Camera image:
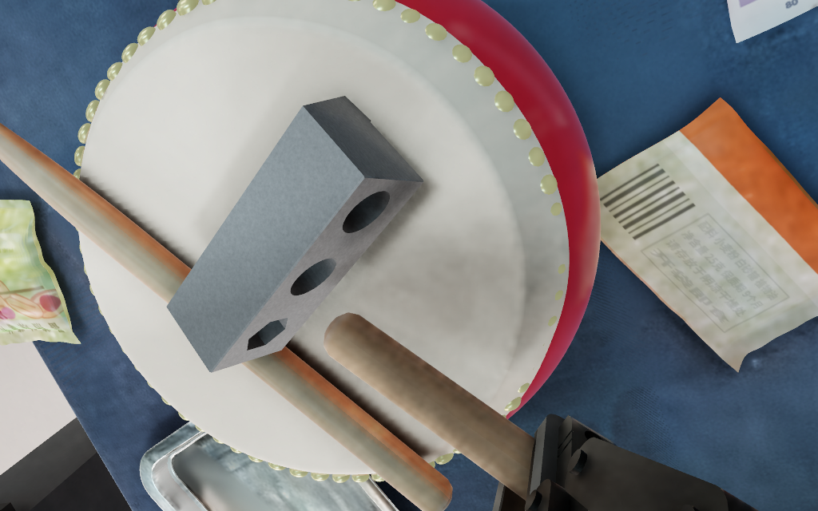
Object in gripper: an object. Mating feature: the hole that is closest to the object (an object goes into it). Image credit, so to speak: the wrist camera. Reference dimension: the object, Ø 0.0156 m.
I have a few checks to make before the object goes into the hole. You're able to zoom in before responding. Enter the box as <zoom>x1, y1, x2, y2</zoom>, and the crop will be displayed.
<zoom>210, 251, 470, 511</zoom>
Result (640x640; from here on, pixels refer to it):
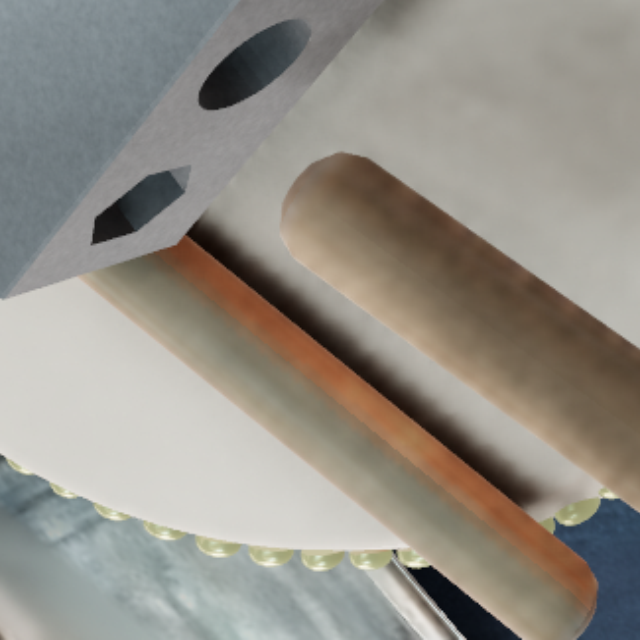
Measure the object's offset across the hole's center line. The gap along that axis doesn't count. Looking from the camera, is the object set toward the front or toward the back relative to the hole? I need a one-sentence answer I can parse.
It is set toward the back.
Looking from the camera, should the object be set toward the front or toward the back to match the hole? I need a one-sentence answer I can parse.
It should be set toward the front.
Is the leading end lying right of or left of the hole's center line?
Left
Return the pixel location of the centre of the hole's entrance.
(255, 65)
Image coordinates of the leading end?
(301, 186)
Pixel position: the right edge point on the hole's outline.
(310, 24)
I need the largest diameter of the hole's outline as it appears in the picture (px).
137 px
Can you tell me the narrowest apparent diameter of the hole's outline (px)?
49 px
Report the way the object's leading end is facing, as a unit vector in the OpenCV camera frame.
[-0.81, -0.53, 0.23]
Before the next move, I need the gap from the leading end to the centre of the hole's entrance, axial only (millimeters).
15.7 mm
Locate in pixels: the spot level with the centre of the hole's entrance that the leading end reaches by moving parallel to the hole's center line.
(230, 94)
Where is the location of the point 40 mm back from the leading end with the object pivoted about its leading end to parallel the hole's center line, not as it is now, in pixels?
(497, 441)
